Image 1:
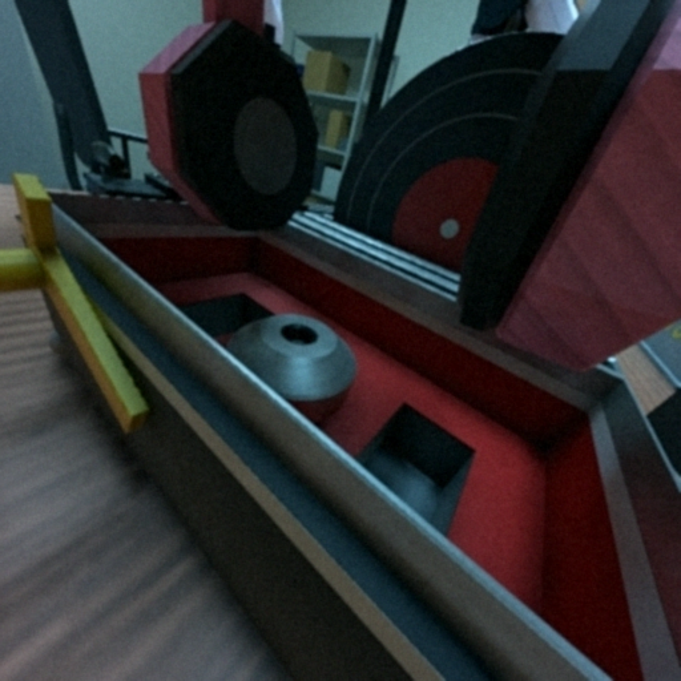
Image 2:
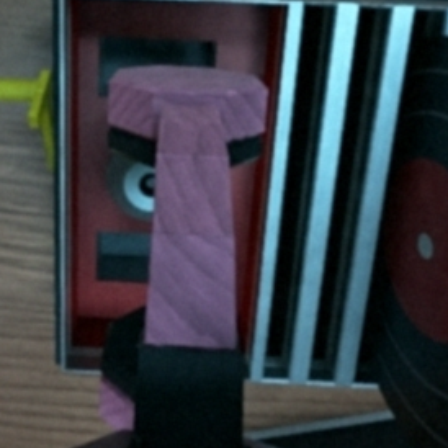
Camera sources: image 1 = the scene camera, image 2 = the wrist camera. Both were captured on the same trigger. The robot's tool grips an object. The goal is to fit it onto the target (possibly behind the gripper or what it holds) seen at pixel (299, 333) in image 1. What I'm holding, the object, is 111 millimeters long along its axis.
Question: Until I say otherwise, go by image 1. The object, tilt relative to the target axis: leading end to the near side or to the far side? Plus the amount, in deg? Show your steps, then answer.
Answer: Leading end at [343, 263]
30 mm back along its center line: [370, 123]
If it were straight, that would be at [381, 125]
The difference has a component of 0.8 px to the far side
At about 0.77 px/mm, that's 0.8 / 0.77 = 1.0 mm
Its tail end leans asin(1.0 / 30) = 2° that way, so its leading end points to the near side
Final answer: near side, 2°
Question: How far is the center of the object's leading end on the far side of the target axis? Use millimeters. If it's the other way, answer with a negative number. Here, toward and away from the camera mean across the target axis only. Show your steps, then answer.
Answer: Image 1: leading end at [343, 263], target at [299, 333]
Image 2: leading end at [177, 217], target at [152, 185]
Let g be the gap along the axis, d the offset away from image 1's camera, and s the offset to the right in image 1
s ≈ 7.2 mm
In image 1 it looks 21.0 mm out along the axis: 0.85 g + 0.53 d - 0.03 s = 21.0
In image 2 it looks 10.5 mm out along the axis: 0.43 g - 0.54 d + 0.73 s = 10.5
Solving: g = 20.7 mm, d = 6.8 mm
Final answer: 6.8
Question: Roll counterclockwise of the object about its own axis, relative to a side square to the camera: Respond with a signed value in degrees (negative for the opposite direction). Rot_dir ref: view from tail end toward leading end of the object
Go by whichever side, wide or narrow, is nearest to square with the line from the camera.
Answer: -33
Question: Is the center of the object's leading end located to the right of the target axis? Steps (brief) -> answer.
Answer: Leading end at [343, 263], target at [299, 333]
Gap along the axis ≈ 20.9 mm
Pushed straight on, it lands at [326, 328]
Its miss has a component of 24.5 px right
Scale that way ≈ 3.4 px/mm
Offset = 24.5 / 3.4 = 7.2 mm
Final answer: yes
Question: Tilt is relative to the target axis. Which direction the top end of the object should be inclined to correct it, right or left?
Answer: It should be inclined to the right.
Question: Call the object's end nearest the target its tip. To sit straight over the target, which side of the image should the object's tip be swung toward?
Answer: Left
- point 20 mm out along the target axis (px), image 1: [313, 266]
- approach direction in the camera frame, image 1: [-0.25, 0.81, 0.52]
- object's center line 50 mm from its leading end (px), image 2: [178, 298]
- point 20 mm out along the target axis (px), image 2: [150, 209]
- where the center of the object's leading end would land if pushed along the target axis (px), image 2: [176, 191]
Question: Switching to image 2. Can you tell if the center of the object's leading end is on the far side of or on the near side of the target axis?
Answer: far side
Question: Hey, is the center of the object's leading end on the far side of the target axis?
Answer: yes
